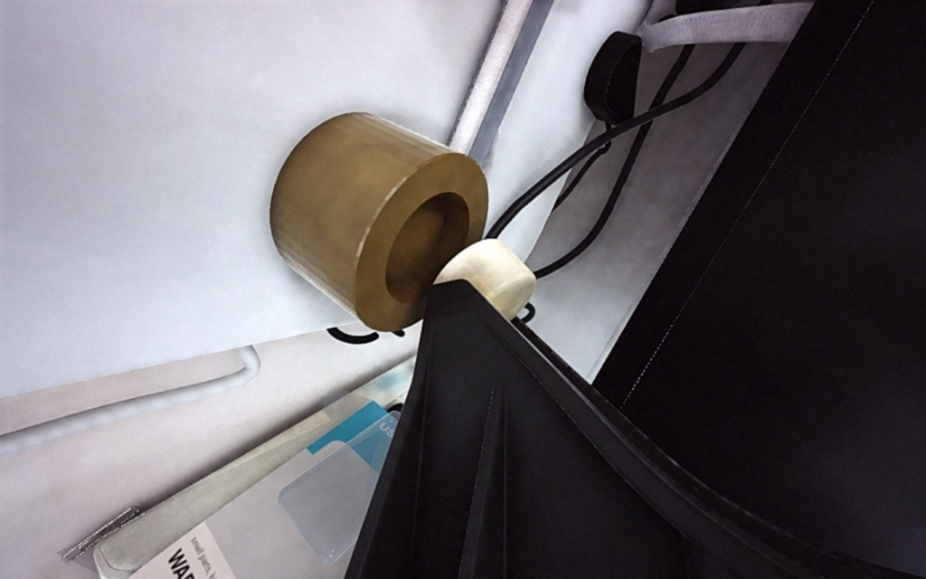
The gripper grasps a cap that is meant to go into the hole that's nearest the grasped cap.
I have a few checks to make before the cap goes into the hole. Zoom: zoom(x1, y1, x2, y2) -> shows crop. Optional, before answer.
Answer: zoom(330, 140, 580, 390)
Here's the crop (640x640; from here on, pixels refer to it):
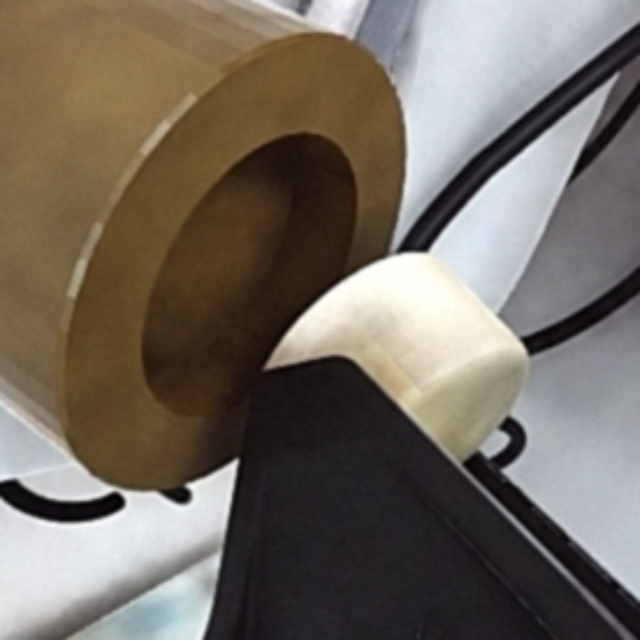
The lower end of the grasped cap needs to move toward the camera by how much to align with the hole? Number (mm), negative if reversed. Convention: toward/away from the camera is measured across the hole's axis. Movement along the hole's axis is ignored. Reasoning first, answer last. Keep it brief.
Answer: Leading end at [353, 344], hole at [258, 282]
Gap along the axis ≈ 5.4 mm
Pushed straight in, it lands at [319, 324]
Its miss has a component of 73.8 px away from the camera
Scale that way ≈ 4.11 px/mm
Offset = 73.8 / 4.11 = 18.0 mm
Final answer: 18.0
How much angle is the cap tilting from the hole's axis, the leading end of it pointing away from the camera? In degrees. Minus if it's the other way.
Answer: 1
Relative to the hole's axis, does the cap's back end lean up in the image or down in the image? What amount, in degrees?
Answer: 16 degrees down
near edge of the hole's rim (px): [177, 232]
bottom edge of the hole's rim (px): [178, 416]
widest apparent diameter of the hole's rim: 316 px
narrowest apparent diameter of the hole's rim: 166 px
